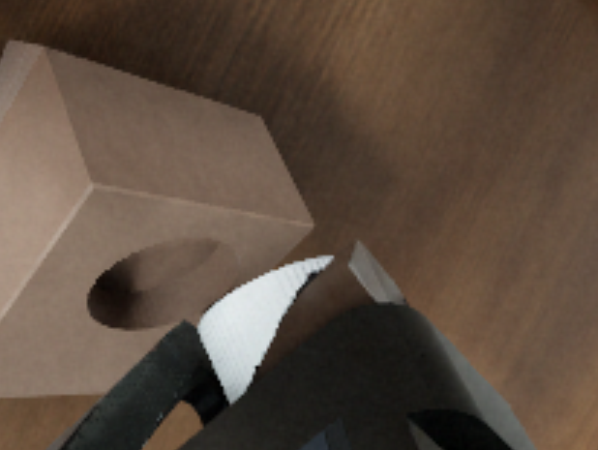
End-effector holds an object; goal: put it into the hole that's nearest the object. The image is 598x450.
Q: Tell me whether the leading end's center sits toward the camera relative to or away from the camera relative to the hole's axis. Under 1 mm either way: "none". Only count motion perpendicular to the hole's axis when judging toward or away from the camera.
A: Toward

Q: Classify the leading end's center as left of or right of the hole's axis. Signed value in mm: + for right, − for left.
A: +18.1

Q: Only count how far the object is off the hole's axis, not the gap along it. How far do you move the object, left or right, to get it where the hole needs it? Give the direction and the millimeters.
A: 18.1 mm left

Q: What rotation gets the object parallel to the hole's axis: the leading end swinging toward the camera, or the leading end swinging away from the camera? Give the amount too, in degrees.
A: Away, 9.5°
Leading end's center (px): (275, 298)
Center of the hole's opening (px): (166, 287)
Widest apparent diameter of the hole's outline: 160 px
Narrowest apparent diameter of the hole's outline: 80 px
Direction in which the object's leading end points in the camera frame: [-0.42, -0.87, 0.27]
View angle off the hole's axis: 59.6°
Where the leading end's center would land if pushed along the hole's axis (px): (246, 234)
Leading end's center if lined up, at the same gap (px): (190, 351)
